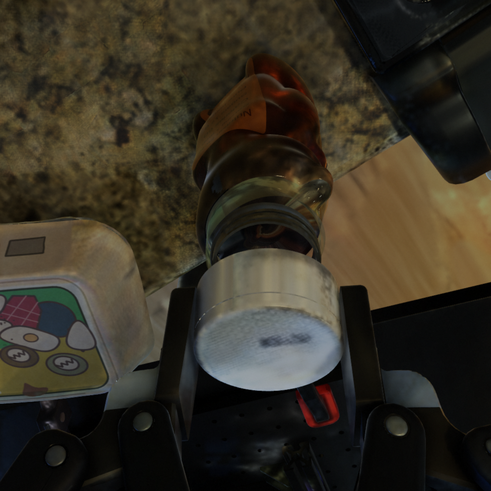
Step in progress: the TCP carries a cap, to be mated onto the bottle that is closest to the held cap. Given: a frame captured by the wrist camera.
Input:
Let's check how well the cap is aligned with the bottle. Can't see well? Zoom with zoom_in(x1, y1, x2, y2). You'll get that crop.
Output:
zoom_in(180, 130, 440, 390)
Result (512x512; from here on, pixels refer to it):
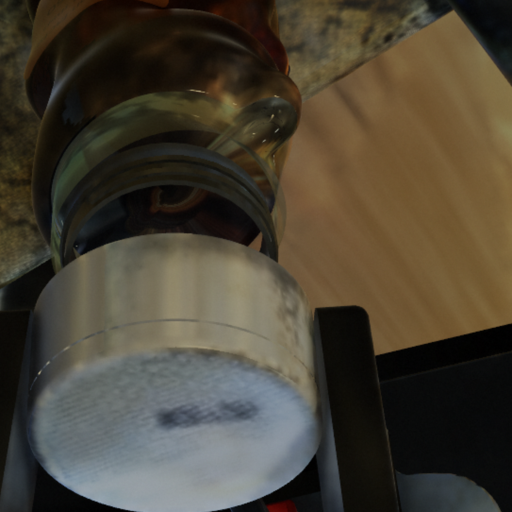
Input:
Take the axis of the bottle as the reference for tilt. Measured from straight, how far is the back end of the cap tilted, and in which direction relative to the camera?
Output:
12°, away from the camera
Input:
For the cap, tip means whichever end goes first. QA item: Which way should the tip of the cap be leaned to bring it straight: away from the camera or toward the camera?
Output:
The tip should be leaned 12° away from the camera.
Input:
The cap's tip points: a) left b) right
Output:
b
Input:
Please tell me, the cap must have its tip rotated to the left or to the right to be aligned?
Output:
To the left.
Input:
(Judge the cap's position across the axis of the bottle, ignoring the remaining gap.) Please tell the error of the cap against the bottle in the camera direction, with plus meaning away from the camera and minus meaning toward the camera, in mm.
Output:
+1.6 mm
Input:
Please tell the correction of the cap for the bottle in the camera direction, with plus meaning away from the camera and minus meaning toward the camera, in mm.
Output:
-1.6 mm
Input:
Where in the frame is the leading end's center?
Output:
[171, 330]
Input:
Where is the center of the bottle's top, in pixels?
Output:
[169, 272]
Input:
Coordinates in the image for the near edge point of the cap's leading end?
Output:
[165, 231]
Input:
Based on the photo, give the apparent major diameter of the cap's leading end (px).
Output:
280
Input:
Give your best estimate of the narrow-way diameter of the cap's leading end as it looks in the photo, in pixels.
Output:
180
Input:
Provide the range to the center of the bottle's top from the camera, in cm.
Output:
16.3 cm
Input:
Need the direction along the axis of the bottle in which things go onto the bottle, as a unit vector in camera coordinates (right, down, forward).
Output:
[0.00, -0.53, 0.85]
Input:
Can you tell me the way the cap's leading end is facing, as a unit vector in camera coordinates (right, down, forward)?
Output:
[0.01, -0.70, 0.71]
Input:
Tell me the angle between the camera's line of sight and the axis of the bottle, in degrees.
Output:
35
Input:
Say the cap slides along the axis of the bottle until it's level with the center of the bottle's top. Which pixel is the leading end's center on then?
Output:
[169, 280]
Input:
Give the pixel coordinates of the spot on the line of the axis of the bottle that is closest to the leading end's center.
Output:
[172, 321]
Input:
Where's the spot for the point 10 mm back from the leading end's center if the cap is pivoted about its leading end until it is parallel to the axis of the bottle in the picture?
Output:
[174, 375]
